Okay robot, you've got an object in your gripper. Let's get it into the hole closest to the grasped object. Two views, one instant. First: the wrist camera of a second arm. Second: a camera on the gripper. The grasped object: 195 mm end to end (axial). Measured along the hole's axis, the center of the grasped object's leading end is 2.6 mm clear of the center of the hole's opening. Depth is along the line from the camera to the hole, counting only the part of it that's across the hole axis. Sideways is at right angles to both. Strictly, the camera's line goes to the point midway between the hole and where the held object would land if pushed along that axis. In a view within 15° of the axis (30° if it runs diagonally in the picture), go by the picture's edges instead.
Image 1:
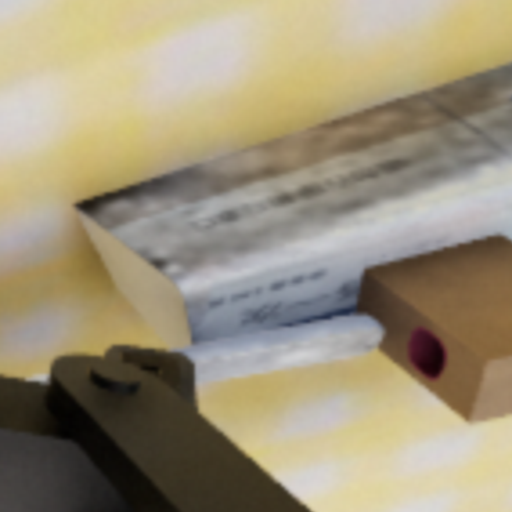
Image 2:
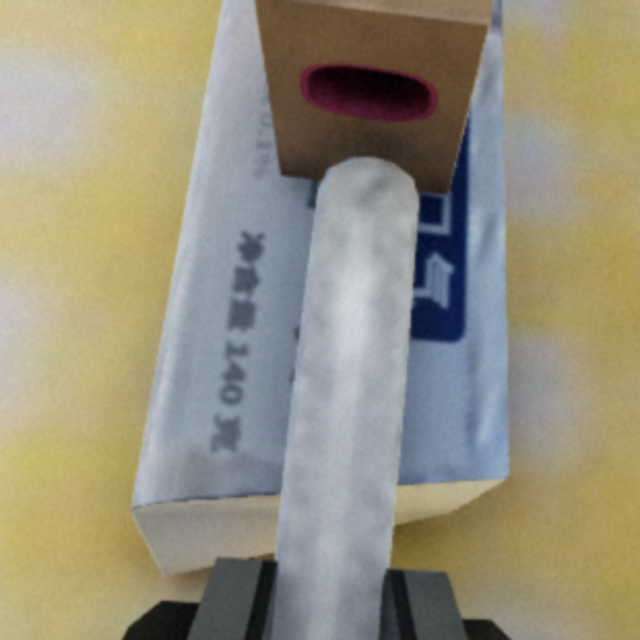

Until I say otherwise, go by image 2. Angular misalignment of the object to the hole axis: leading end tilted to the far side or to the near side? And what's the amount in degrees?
4.9 degrees to the near side
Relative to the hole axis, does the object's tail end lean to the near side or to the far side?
Far side
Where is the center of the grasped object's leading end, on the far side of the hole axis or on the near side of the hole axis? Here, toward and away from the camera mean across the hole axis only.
Far side
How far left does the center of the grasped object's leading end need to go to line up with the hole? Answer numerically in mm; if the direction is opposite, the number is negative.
+2
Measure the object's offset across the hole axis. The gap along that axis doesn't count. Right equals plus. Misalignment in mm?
2 mm
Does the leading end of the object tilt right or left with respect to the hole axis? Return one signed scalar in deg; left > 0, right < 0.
-0.6
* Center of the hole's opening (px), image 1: (426, 353)
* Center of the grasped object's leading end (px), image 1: (380, 330)
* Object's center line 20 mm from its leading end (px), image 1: (303, 343)
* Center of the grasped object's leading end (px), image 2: (373, 160)
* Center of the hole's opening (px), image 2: (368, 93)
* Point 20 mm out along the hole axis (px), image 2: (351, 230)
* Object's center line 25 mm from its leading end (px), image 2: (351, 328)
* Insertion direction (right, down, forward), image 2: [0.09, -0.93, 0.36]
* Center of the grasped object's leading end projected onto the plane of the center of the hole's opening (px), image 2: (375, 145)
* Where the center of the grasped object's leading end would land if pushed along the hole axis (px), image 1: (390, 328)
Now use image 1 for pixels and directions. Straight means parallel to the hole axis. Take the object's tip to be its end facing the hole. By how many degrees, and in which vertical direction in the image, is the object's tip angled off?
4.5° down
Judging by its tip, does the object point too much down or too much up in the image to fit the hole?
down
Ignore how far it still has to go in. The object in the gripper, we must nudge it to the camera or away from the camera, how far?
To the camera, 7 mm.
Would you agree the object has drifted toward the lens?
No
